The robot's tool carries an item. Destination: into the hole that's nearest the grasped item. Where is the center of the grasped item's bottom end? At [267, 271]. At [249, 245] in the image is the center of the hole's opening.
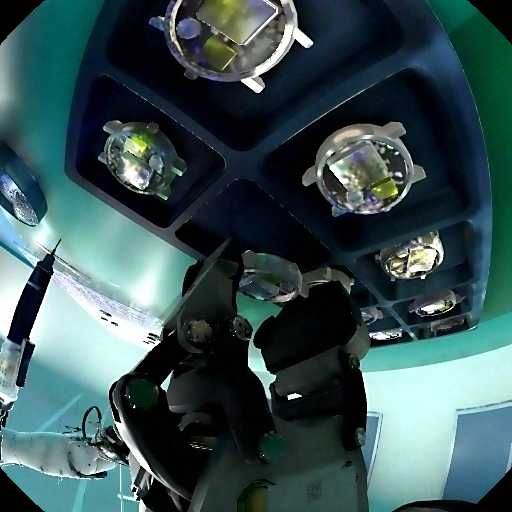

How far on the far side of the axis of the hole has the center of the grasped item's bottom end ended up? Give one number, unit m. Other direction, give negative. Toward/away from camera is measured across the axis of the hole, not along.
0.0093
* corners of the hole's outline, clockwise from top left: [172, 235], [243, 173], [336, 257], [252, 283]
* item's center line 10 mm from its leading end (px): [263, 288]
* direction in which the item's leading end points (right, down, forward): [0.20, -0.82, 0.53]
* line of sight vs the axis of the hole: 56°
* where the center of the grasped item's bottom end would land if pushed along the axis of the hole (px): [269, 259]
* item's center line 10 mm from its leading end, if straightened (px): [263, 288]
